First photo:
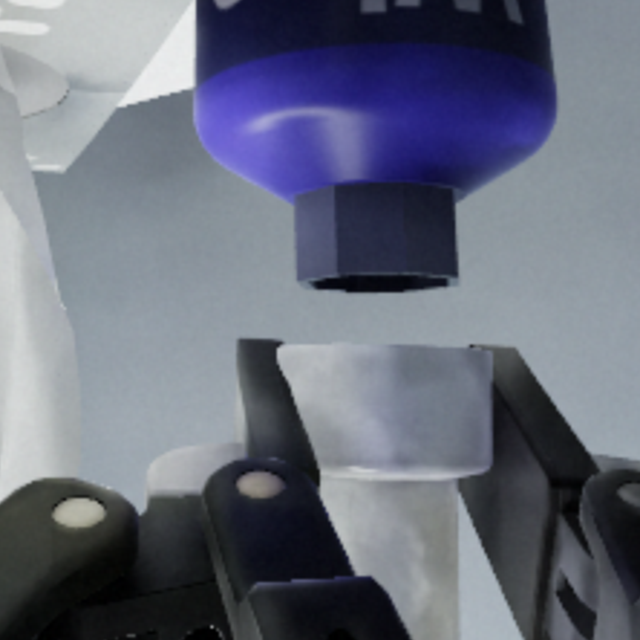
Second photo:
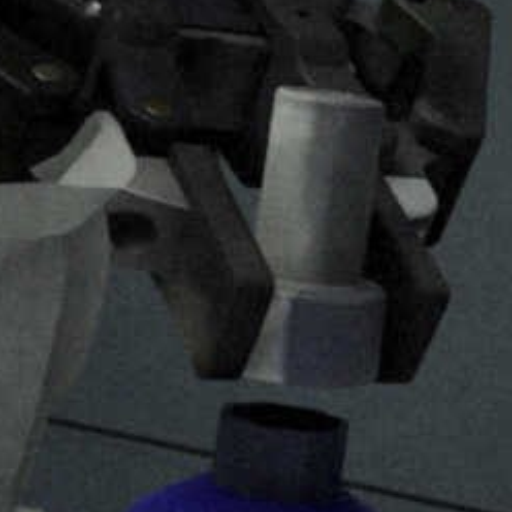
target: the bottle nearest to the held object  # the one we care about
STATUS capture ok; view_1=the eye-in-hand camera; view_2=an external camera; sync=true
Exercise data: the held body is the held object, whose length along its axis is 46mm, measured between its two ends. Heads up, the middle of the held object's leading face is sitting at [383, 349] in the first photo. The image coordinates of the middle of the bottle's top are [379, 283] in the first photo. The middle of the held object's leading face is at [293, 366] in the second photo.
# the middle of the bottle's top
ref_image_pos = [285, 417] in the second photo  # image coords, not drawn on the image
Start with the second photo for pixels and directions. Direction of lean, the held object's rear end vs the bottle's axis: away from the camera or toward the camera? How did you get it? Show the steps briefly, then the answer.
If it were straight, the held object would be seen about 80° from end-on
It's seen about 77° from end-on
Its rear end leans 80 - 77 = 3° toward the camera, so its leading end points away from the camera
So: toward

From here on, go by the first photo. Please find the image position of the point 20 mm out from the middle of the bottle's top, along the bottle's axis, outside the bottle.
[384, 436]

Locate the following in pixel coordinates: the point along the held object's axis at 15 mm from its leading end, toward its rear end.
[384, 466]

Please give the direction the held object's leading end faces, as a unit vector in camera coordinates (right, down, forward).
[0.02, -0.97, 0.24]

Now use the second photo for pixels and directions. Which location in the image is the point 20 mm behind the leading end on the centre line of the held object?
[309, 251]

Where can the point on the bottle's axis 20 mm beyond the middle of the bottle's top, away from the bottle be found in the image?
[302, 301]

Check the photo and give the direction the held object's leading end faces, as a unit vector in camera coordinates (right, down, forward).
[-0.16, 0.97, 0.20]

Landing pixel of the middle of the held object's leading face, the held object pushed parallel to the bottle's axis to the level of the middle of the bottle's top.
[286, 416]

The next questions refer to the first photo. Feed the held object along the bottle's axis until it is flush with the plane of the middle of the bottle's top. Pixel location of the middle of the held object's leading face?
[380, 283]
